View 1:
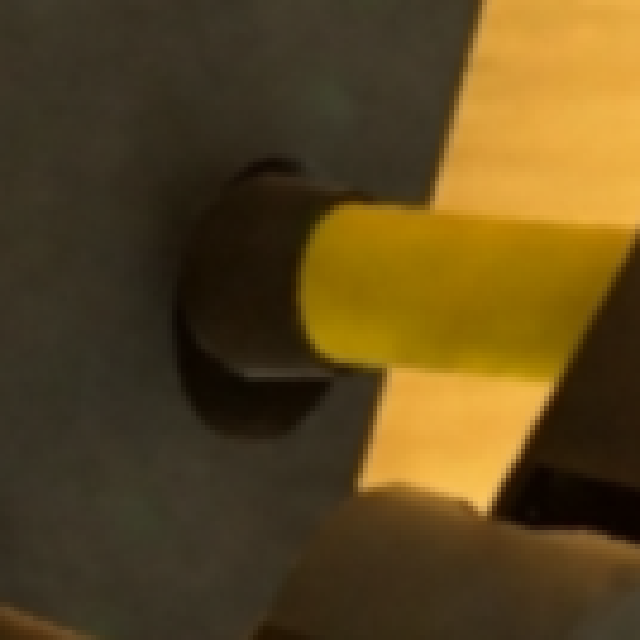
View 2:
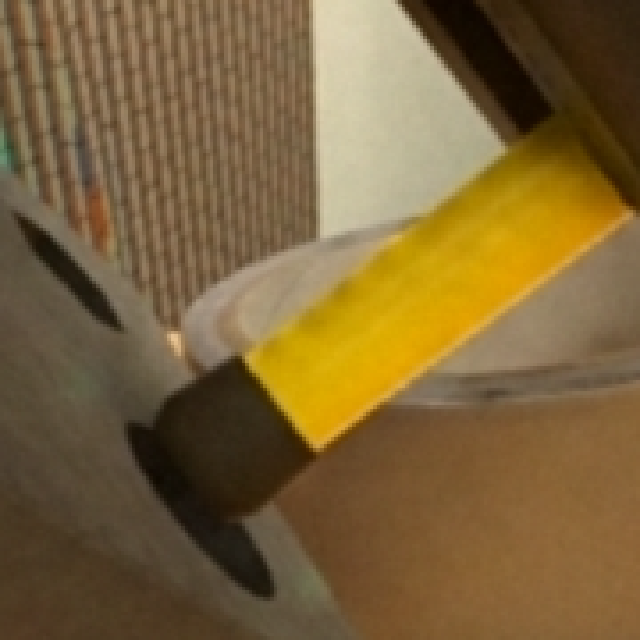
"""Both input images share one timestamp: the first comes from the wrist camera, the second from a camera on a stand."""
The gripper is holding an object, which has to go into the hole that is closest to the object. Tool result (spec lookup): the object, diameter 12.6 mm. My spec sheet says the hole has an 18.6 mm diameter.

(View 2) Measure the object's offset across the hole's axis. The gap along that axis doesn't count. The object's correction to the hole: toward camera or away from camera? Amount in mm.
Toward camera, 3.5 mm.
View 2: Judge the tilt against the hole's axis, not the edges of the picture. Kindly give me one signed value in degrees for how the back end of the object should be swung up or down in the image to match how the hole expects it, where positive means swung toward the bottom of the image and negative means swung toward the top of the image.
-2.1°
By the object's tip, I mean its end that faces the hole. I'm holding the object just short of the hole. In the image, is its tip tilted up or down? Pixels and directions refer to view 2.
Up
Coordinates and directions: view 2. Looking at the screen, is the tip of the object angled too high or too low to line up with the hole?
Too high
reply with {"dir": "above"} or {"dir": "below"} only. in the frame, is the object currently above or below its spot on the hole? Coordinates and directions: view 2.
{"dir": "above"}
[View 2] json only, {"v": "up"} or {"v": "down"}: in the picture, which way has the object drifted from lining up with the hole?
{"v": "up"}
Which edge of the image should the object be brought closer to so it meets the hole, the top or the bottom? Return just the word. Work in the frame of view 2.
bottom
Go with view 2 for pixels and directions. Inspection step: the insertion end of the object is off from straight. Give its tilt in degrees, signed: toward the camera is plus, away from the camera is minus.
4.4°
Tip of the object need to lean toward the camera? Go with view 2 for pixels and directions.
No
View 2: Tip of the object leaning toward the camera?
Yes
